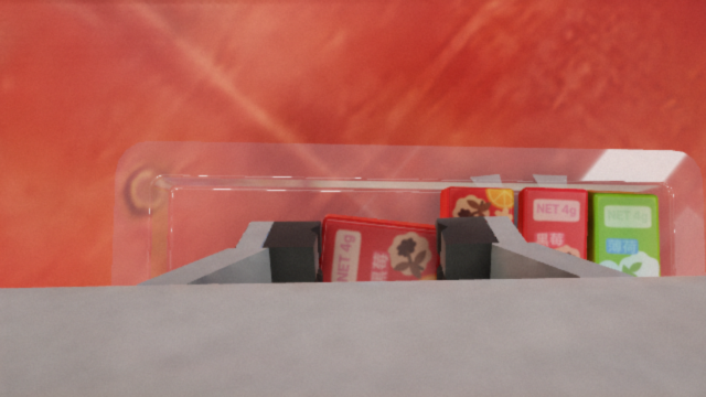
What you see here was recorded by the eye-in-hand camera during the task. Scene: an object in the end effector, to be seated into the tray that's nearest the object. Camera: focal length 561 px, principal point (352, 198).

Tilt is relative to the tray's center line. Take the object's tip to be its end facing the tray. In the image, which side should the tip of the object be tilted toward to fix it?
Left
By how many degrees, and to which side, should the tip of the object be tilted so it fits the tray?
5.3° to the left
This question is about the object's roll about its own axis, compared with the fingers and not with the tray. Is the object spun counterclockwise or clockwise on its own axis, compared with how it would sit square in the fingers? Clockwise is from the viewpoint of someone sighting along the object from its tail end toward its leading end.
clockwise
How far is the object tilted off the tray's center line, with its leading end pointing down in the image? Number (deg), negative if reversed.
-11.0
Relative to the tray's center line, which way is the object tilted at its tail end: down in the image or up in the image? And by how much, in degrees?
down, 11.0°
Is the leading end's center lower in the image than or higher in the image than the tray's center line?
lower
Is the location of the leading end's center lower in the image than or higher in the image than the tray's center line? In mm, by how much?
lower, 2.7 mm
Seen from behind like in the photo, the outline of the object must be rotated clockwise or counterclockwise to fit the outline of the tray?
counterclockwise
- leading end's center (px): (379, 255)
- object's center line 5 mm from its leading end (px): (379, 261)
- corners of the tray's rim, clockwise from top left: (152, 176), (670, 184), (673, 306), (148, 305)
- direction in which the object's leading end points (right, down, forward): [0.03, -0.13, 0.99]
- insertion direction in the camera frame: [-0.06, 0.06, 1.00]
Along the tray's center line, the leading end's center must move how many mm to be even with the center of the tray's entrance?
Can't tell exactly when looking along the axis: probably 0 to 13 mm. A look from the side would settle it.
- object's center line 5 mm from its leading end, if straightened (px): (381, 257)
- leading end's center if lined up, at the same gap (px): (423, 243)
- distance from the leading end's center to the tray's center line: 10.1 mm
